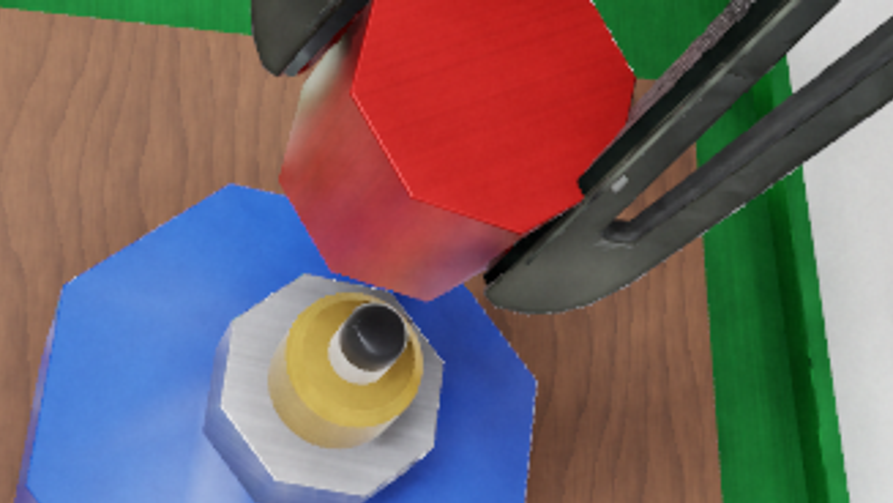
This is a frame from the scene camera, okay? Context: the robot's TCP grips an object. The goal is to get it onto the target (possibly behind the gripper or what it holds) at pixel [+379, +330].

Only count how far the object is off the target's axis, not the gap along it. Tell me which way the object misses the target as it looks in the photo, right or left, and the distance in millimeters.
Left, 3.1 millimeters
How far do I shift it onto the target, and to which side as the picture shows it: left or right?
3.1 mm to the right
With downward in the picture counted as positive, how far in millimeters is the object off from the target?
-8.8 mm
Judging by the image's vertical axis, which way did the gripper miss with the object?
Up
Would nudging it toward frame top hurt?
Yes
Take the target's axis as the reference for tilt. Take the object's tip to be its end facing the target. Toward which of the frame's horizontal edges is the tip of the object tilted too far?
Toward the top edge
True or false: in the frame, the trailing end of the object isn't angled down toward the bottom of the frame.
False
